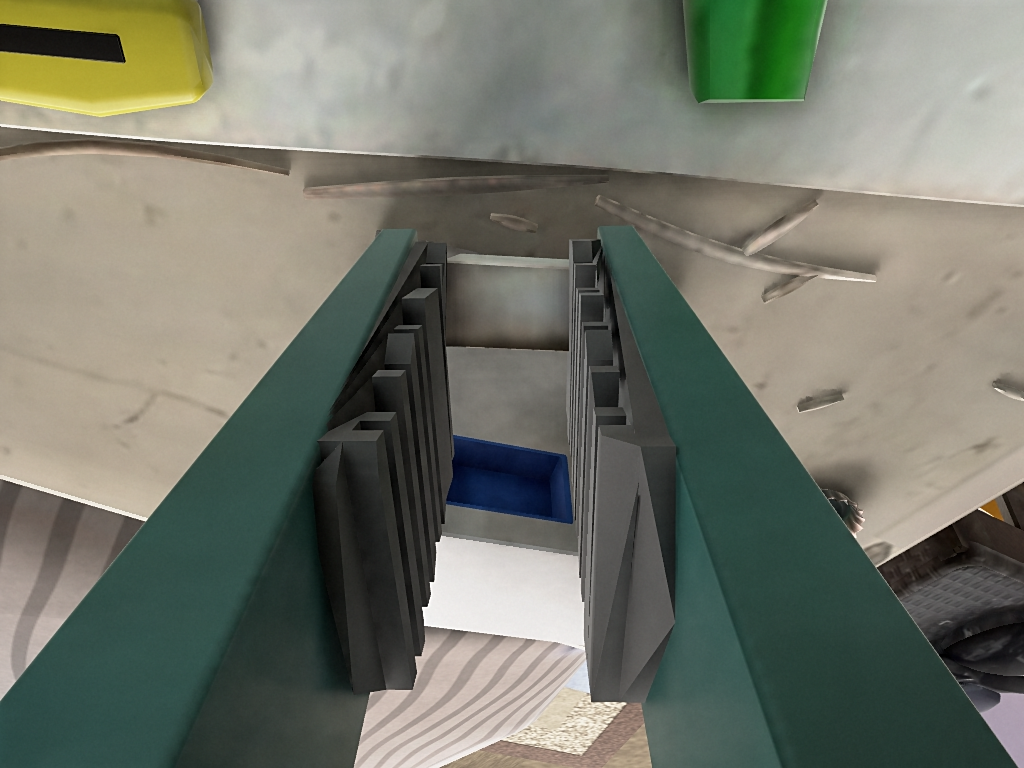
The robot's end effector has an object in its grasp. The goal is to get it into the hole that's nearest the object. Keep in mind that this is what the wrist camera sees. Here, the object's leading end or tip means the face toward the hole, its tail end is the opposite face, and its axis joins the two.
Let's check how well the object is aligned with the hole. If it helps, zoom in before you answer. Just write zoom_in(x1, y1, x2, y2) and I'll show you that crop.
zoom_in(250, 170, 650, 570)
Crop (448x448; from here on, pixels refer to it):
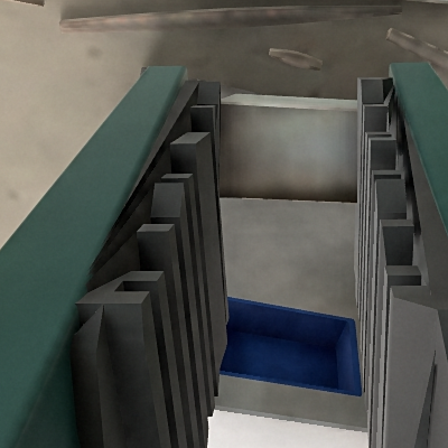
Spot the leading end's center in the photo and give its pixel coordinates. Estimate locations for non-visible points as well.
[295, 191]
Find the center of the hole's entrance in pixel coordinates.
[282, 343]
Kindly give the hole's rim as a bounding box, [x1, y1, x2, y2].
[206, 297, 355, 392]
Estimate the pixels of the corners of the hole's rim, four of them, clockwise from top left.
[213, 297], [348, 321], [355, 392], [206, 368]
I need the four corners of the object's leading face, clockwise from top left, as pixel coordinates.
[205, 197], [228, 179], [378, 185], [374, 205]
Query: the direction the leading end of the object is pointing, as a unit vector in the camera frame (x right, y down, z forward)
[-0.01, 0.96, 0.27]
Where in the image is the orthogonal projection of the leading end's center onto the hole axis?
[338, 200]
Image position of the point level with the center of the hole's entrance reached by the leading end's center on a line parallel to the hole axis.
[245, 336]
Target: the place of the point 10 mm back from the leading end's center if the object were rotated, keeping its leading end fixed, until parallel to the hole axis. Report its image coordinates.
[320, 118]
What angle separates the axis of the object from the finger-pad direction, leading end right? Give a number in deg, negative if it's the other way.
-1.5
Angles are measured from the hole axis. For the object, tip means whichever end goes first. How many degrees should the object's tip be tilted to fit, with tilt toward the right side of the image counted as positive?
-18.7°
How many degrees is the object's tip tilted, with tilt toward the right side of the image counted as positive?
18.7°
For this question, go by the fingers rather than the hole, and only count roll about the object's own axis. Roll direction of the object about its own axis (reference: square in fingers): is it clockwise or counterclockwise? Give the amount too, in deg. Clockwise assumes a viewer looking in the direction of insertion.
clockwise, 7.6°
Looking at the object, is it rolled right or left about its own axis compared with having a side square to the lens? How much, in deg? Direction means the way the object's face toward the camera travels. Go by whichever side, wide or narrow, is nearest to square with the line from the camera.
left, 8.2°
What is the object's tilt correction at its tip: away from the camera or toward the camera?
The tip needs 23.3° away from the camera.
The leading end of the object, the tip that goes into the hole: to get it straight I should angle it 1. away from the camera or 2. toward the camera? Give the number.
1
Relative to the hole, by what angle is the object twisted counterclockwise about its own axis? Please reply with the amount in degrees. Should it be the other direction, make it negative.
-12.8
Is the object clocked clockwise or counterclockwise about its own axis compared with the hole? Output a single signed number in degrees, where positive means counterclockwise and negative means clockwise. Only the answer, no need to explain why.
-12.8
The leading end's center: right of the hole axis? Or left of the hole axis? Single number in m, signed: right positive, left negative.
-0.0050
